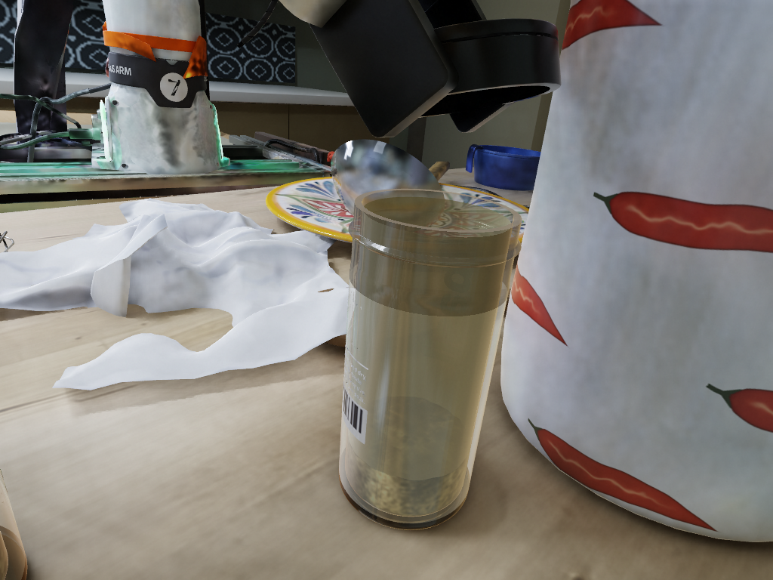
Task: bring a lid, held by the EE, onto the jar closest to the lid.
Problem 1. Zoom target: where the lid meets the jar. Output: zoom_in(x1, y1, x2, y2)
zoom_in(280, 0, 640, 360)
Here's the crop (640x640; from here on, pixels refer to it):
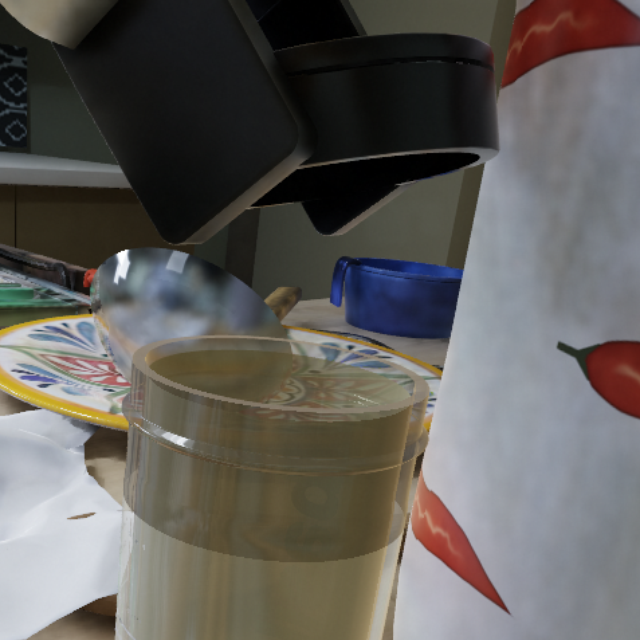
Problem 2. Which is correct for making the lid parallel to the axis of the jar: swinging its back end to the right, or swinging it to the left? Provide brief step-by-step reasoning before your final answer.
Leading end at (315, 185)
10 mm back along its center line: (309, 111)
If it were straight, that would be at (325, 109)
The difference has a component of 16.3 px to the left
At about 7.06 px/mm, that's 16.3 / 7.06 = 2.3 mm
Its back end leans asin(2.3 / 10) = 13° that way, so its leading end points to the right
Answer: Right
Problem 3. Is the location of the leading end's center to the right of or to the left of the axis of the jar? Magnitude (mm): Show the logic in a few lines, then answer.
Leading end at (315, 185), jar at (279, 368)
Gap along the axis ≈ 26.5 mm
Pushed straight on, it lands at (291, 363)
Its miss has a component of 11.6 px to the right
Scale that way ≈ 6.41 px/mm
Offset = 11.6 / 6.41 = 1.8 mm
Answer: Right, 1.8 mm
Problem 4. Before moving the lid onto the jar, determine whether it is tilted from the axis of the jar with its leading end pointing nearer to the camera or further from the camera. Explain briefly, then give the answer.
If it were straight, the lid would be seen about 88° from end-on
It's seen about 95° from end-on
Its back end leans 95 - 88 = 7° further from the camera, so its leading end points nearer to the camera
Answer: Nearer
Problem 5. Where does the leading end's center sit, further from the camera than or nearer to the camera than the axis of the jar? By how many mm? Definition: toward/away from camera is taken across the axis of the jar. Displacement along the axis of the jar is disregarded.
Further, 3.9 mm
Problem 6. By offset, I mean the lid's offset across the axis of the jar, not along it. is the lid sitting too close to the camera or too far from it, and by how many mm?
too far from the camera, 3.9 mm
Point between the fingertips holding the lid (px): (330, 218)
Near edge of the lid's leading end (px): (313, 163)
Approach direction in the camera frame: [-0.08, 0.91, 0.40]
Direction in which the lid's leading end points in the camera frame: [0.13, 0.96, 0.25]
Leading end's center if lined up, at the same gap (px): (303, 185)
